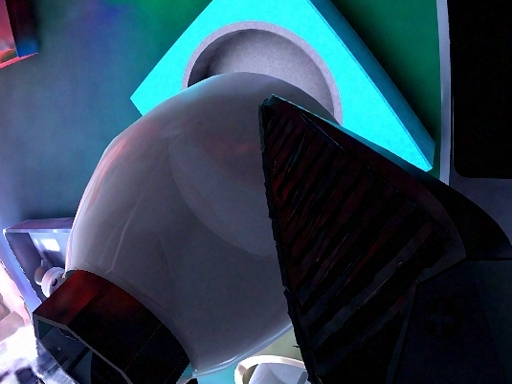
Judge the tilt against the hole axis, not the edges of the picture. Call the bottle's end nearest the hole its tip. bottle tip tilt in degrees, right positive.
-3
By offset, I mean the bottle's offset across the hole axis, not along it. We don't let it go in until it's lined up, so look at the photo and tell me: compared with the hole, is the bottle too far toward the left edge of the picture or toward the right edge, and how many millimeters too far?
Toward the right edge, 21 mm
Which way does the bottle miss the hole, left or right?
right
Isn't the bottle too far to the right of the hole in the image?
Yes
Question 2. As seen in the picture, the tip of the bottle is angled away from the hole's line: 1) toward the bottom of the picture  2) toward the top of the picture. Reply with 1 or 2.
2
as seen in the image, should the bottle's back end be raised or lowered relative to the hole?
it should be raised.
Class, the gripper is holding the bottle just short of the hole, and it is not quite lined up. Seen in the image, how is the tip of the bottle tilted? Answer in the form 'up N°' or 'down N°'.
up 3°
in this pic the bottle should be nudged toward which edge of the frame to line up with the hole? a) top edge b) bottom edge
a
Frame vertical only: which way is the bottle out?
Toward the bottom
